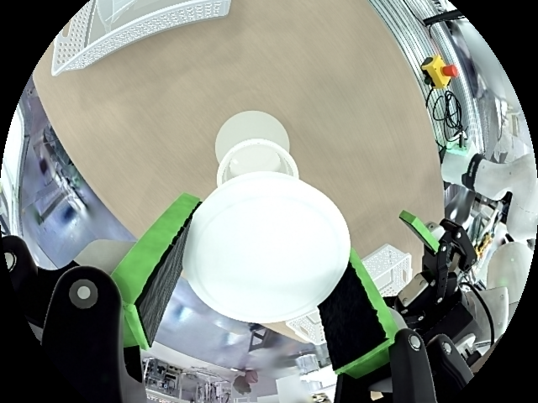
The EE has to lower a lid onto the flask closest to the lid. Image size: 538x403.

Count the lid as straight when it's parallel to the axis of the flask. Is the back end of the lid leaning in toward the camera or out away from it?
toward
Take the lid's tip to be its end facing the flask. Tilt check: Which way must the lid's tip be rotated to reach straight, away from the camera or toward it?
The tip must be rotated 9.5° toward the camera.
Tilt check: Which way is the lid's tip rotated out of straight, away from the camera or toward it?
The tip is rotated 9.5° away from the camera.
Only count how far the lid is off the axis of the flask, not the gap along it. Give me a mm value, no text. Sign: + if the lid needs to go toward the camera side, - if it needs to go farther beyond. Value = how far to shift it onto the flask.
10.3
